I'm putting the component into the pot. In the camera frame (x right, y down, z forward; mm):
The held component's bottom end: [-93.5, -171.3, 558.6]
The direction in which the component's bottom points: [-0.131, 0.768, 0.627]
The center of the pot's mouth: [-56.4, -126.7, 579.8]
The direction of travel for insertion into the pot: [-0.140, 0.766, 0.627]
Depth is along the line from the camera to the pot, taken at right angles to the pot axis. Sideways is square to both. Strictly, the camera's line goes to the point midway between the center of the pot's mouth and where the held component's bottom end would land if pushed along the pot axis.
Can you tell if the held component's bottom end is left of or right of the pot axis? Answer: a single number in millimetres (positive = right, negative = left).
-42.5
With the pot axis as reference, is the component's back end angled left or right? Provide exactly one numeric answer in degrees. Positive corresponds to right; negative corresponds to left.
0
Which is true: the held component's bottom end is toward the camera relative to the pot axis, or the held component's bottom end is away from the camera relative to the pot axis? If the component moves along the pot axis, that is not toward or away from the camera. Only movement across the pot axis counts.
away
